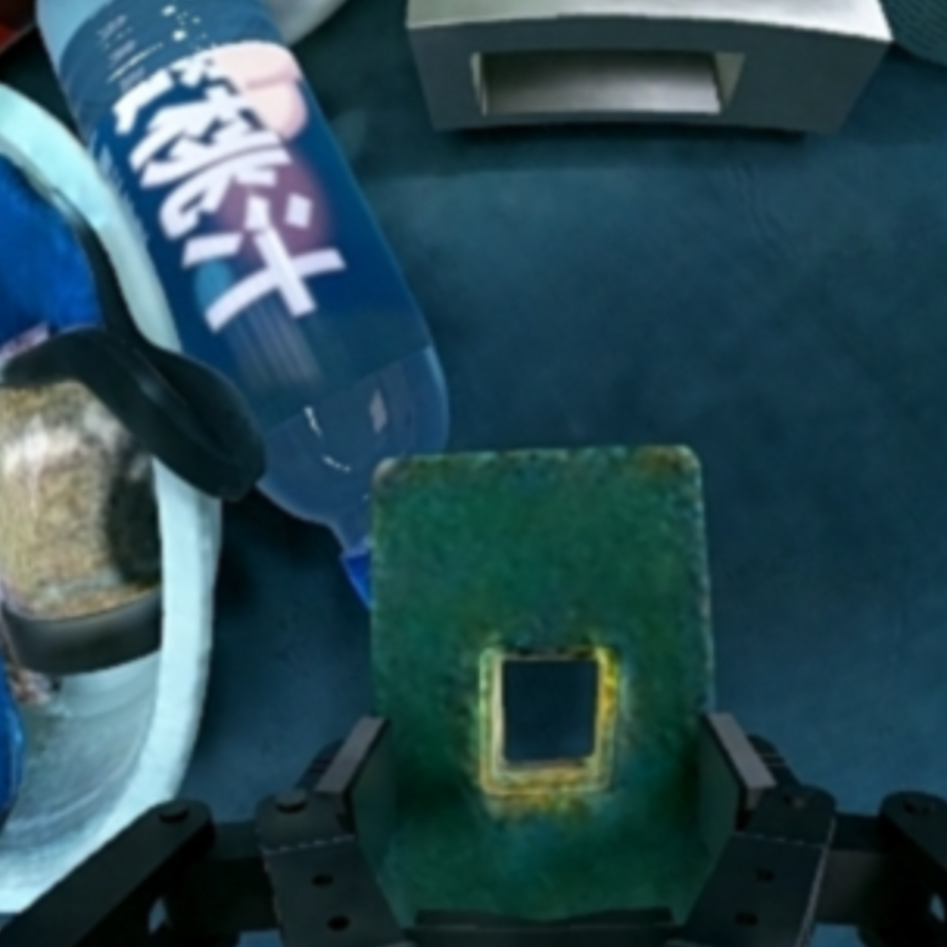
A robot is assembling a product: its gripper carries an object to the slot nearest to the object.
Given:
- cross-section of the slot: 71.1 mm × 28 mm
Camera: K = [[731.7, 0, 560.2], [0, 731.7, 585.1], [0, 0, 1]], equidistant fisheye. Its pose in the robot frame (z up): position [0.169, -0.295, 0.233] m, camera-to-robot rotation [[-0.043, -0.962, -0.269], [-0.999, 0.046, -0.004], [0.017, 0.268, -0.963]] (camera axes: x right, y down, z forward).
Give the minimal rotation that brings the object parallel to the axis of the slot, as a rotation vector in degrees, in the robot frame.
[0, -4, 1]
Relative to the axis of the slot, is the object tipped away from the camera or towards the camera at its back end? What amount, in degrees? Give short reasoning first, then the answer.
If it were straight, the object would be seen about 80° from end-on
It's seen about 76° from end-on
Its back end leans 80 - 76 = 4° towards the camera, so its leading end points away from the camera
Answer: 4° towards
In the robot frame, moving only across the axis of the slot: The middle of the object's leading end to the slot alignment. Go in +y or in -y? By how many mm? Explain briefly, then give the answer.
Move right ≈ 22.6 mm, along [0.01, -1.00, 0.05]
Move away from the camera ≈ 1.5 mm, along [-0.28, -0.05, -0.96]
y: 22.6 × -1.0 + 1.5 × -0.05 = -22.7 mm
Answer: 22.7 mm -y
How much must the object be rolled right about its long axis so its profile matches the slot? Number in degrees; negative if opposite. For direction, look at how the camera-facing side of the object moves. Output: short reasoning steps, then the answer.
Across its leading end, its midline runs from (393, 468) to (682, 458)
Matched to the slot, that would run from (393, 468) to (682, 458)
So it's rolled about 0°
Answer: 0
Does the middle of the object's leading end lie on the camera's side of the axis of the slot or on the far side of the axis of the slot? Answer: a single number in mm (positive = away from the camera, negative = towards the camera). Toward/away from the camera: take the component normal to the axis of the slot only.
-1.5
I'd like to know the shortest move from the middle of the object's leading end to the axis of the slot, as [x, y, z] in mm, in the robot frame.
[-0.1, -22.7, -0.4]
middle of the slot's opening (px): (607, 80)
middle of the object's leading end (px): (537, 461)
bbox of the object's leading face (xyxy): [379, 442, 693, 481]
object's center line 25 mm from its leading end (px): (540, 572)
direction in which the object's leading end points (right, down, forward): [-0.03, -1.00, 0.08]
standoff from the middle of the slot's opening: 107.4 mm
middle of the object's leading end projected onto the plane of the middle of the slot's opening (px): (522, 82)
